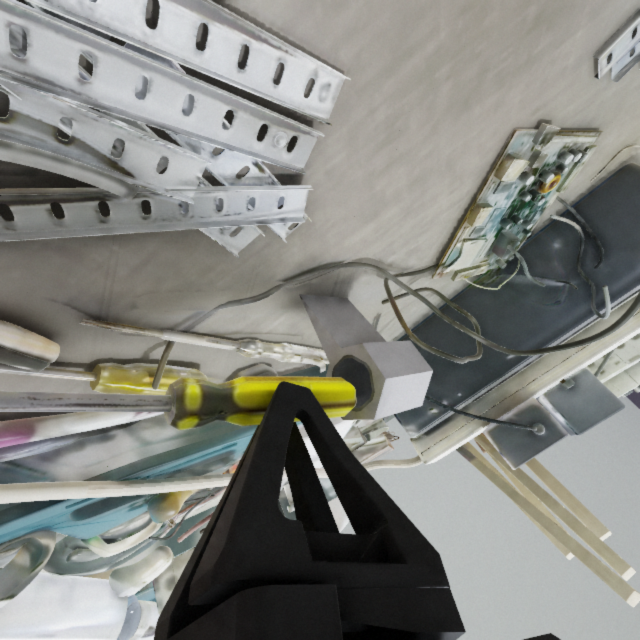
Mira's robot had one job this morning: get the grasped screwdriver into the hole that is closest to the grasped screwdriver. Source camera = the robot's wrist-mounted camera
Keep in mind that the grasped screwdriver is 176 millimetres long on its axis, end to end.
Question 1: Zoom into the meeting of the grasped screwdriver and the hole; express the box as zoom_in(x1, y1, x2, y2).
zoom_in(200, 260, 440, 500)
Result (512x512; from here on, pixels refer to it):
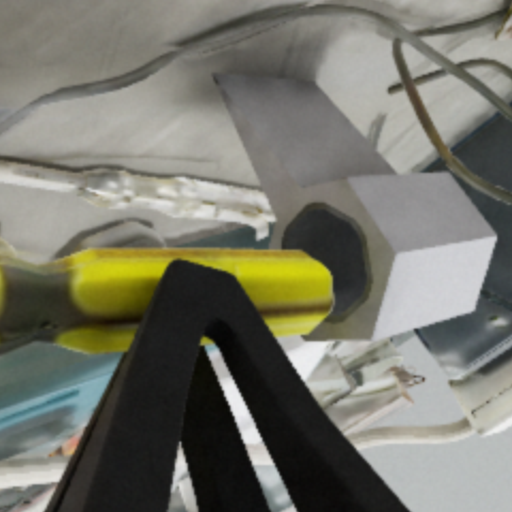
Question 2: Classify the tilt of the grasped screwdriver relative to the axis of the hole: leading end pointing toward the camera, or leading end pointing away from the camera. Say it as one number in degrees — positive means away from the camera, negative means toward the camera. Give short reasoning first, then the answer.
Leading end at [319, 292]
50 mm back along its center line: [134, 295]
If it were straight, that would be at [146, 328]
The difference has a component of 10.0 px away from the camera
At about 2.89 px/mm, that's 10.0 / 2.89 = 3.5 mm
Its back end leans asin(3.5 / 50) = 4° that way, so its leading end points toward the camera
Answer: -4
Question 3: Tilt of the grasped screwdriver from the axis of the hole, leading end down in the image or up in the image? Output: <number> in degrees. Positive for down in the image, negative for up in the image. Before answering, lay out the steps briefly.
Leading end at [319, 292]
50 mm back along its center line: [134, 295]
If it were straight, that would be at [146, 328]
The difference has a component of 34.4 px up in the image
At about 5.22 px/mm, that's 34.4 / 5.22 = 6.6 mm
Its back end leans asin(6.6 / 50) = 8° that way, so its leading end points down in the image
Answer: 8
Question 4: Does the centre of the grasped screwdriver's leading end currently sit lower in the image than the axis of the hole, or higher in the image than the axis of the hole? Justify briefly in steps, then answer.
Leading end at [319, 292], hole at [324, 261]
Gap along the axis ≈ 3.3 mm
Pushed straight in, it lands at [328, 290]
Its miss has a component of 29.0 px down in the image
Scale that way ≈ 4.2 px/mm
Offset = 29.0 / 4.2 = 6.9 mm
Answer: lower
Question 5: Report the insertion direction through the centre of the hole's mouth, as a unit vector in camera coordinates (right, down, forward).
[0.72, 0.01, 0.69]
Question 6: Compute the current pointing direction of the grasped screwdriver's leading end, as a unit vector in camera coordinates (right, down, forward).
[0.79, 0.12, 0.61]
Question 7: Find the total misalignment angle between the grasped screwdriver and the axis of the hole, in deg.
9°
